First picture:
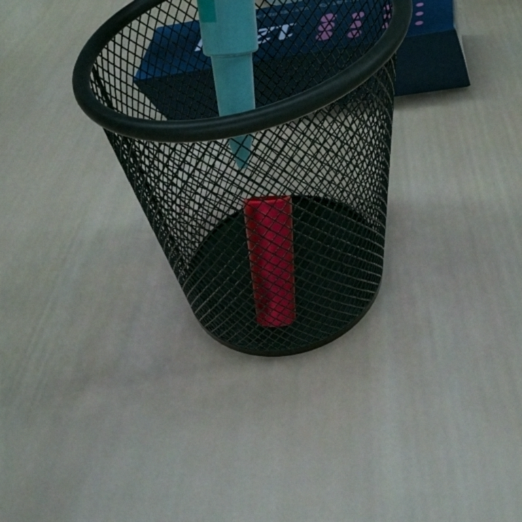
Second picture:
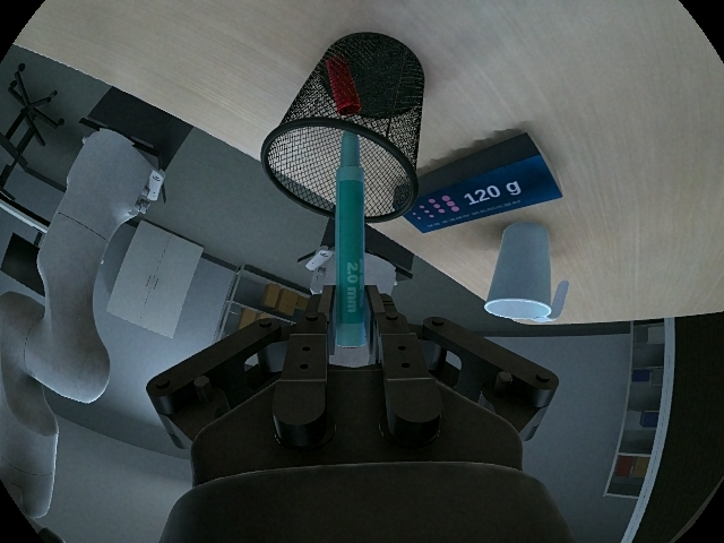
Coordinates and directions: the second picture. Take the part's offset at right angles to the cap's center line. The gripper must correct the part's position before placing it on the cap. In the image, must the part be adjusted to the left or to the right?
To the right

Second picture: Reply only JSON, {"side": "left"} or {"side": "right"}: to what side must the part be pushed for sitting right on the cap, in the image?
{"side": "right"}

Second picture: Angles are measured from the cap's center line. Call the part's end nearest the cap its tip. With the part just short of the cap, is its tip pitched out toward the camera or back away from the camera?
Back away from the camera

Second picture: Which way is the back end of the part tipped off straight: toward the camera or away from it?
The back end is tipped toward the camera.

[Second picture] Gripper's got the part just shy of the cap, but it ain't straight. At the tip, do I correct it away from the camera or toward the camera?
Toward

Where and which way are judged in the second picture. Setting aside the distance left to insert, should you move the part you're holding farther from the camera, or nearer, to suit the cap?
Farther

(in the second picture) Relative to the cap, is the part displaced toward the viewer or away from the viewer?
Toward the viewer

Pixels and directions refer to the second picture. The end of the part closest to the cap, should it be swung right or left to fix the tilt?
It should be swung left.

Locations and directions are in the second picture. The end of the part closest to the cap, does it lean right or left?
It leans right.

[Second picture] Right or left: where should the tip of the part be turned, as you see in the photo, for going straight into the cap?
left
